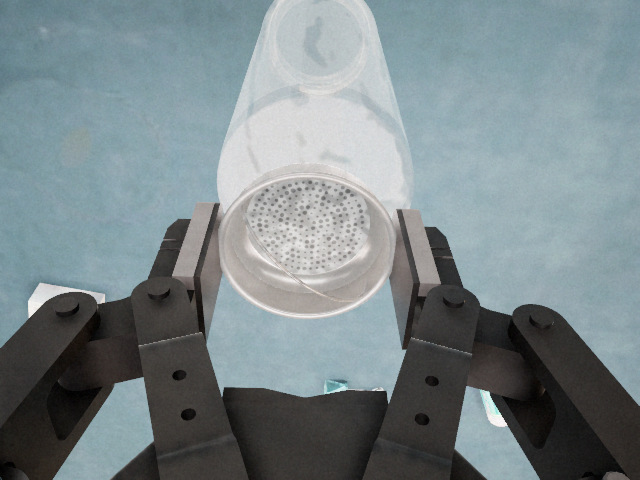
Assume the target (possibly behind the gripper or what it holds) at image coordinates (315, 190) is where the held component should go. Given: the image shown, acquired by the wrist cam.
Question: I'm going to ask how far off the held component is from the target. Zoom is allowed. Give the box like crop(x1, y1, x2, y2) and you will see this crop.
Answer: crop(150, 0, 530, 380)
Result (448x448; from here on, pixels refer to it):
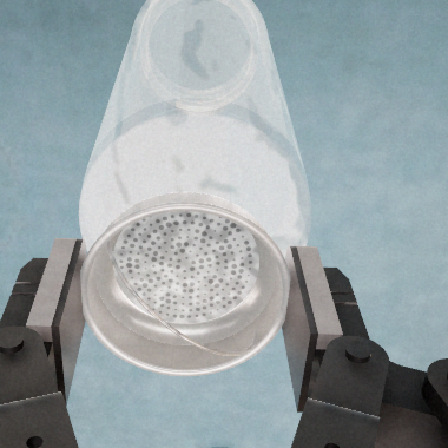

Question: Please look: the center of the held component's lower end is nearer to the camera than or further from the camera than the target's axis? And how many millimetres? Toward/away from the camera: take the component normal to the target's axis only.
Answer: 0.5 mm further

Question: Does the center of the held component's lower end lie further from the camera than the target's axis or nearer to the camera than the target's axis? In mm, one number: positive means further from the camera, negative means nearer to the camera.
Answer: 0.5

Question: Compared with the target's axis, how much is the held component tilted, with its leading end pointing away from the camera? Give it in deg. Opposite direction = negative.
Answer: 0

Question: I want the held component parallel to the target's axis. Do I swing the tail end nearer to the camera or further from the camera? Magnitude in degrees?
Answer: 0 degrees

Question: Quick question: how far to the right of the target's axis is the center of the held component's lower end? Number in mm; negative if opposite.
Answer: -2.1

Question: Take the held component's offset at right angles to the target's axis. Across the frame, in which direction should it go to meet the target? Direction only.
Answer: right

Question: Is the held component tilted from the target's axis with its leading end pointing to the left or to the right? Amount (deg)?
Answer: 1 degree left

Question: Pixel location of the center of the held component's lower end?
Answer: (186, 264)

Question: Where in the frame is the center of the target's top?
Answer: (195, 224)

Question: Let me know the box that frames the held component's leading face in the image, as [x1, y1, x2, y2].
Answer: [104, 191, 267, 327]

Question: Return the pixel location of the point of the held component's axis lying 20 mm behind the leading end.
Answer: (185, 310)

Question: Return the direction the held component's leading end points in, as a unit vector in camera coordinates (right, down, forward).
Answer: [-0.01, -0.57, 0.82]

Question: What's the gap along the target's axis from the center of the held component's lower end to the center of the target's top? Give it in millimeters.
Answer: 20.0 mm

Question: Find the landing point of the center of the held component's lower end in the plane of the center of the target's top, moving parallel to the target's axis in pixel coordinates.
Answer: (187, 225)

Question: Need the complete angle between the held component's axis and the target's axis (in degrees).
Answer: 1
